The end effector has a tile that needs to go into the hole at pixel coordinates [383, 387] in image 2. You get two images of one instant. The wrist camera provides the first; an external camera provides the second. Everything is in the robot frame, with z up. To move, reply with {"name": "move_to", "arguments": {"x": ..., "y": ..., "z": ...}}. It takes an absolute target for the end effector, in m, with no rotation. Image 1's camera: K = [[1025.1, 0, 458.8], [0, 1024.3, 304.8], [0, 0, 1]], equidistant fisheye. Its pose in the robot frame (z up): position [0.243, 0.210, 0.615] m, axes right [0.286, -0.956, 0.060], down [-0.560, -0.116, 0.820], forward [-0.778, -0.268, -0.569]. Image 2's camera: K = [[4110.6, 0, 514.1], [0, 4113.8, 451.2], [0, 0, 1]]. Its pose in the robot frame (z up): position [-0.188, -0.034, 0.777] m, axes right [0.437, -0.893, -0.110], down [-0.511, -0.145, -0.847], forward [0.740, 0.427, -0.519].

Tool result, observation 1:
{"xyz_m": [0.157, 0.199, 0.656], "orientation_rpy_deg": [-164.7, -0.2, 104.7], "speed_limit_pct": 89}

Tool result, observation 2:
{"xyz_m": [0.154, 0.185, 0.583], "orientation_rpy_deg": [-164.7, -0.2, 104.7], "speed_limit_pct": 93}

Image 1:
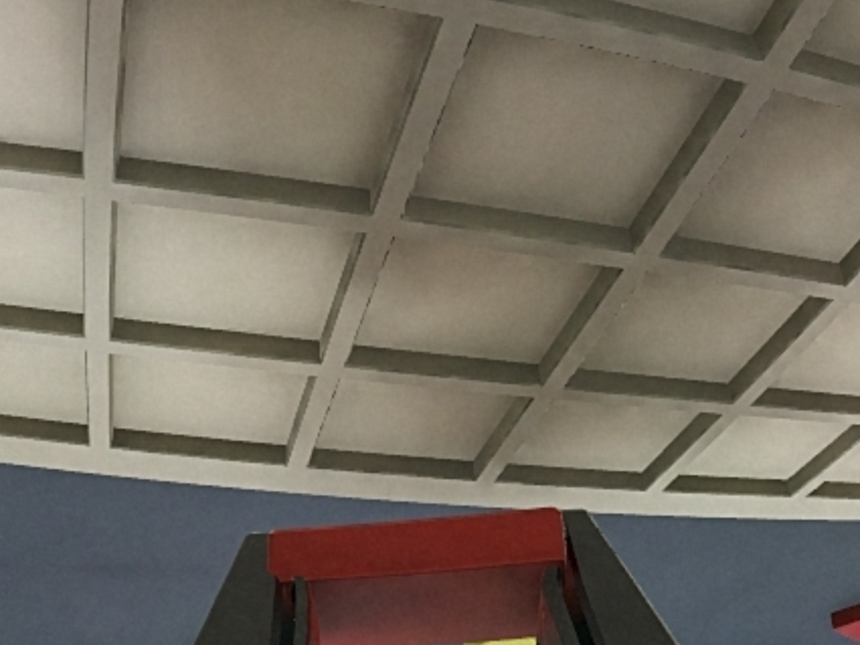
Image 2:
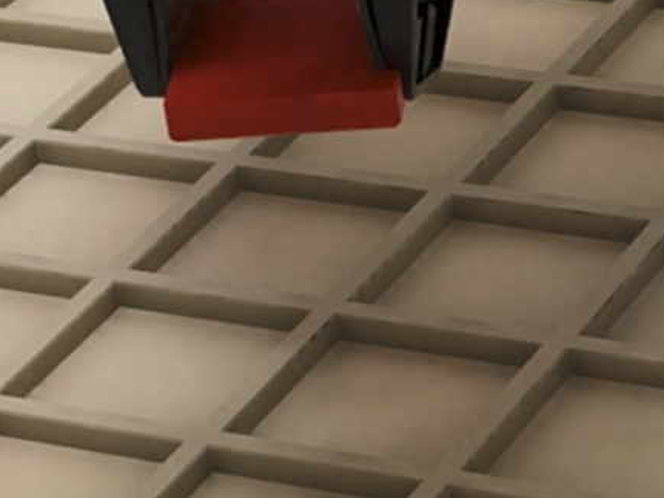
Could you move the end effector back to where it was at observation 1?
{"name": "move_to", "arguments": {"x": 0.157, "y": 0.199, "z": 0.656}}

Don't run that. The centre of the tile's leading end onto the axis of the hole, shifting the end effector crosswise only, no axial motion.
{"name": "move_to", "arguments": {"x": 0.147, "y": 0.176, "z": 0.583}}
